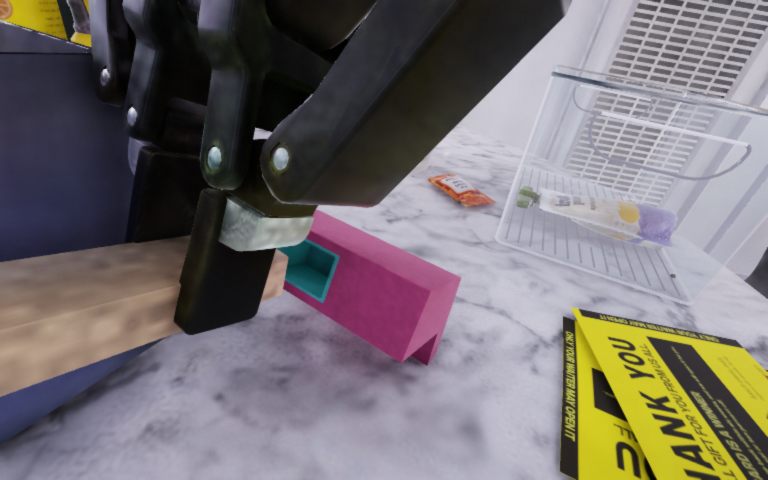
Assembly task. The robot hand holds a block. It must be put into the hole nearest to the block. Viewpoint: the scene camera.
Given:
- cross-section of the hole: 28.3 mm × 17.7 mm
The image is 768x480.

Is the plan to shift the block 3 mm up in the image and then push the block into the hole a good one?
No. That move goes the wrong way. Swing the block's back end 8° up in the image and 10° toward the camera, pivoting on its leading end. Move the block 3 mm down in the image. Then push it straight in.

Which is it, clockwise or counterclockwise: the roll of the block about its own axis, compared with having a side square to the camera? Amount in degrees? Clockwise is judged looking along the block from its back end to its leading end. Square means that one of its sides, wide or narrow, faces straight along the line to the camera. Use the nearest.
Clockwise, 35°
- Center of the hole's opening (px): (300, 262)
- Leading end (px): (261, 259)
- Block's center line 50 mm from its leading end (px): (76, 305)
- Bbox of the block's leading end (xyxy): [237, 225, 289, 295]
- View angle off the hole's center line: 40°
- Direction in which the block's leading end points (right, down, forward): [0.56, -0.16, 0.81]
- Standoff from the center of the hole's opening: 21 mm
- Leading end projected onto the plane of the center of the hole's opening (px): (301, 256)
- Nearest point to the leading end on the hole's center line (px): (261, 266)
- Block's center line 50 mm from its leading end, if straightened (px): (87, 273)
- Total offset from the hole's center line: 3 mm
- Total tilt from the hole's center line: 12°
